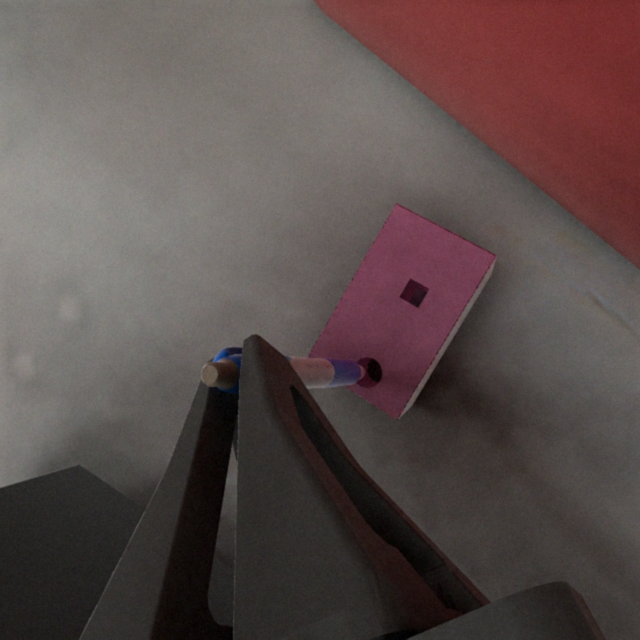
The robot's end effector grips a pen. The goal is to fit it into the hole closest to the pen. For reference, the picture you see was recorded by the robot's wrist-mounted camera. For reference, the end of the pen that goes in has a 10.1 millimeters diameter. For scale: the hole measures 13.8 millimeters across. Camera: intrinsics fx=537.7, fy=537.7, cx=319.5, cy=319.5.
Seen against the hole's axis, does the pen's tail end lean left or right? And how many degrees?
2° left
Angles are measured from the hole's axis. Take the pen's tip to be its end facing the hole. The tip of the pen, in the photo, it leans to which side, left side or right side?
right
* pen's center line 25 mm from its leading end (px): (346, 372)
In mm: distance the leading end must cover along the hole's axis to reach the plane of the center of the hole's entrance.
Can't tell exactly from nearly end-on: about 0 to 10 mm. A side view would settle it.
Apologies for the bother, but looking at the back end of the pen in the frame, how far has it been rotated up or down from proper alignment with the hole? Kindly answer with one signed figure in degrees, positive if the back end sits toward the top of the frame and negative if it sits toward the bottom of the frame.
+3°
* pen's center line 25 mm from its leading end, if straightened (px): (348, 375)
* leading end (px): (361, 372)
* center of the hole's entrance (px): (367, 372)
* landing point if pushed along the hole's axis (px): (362, 371)
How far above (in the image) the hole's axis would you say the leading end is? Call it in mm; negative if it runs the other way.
0
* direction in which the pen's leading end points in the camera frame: [0.30, 0.09, 0.95]
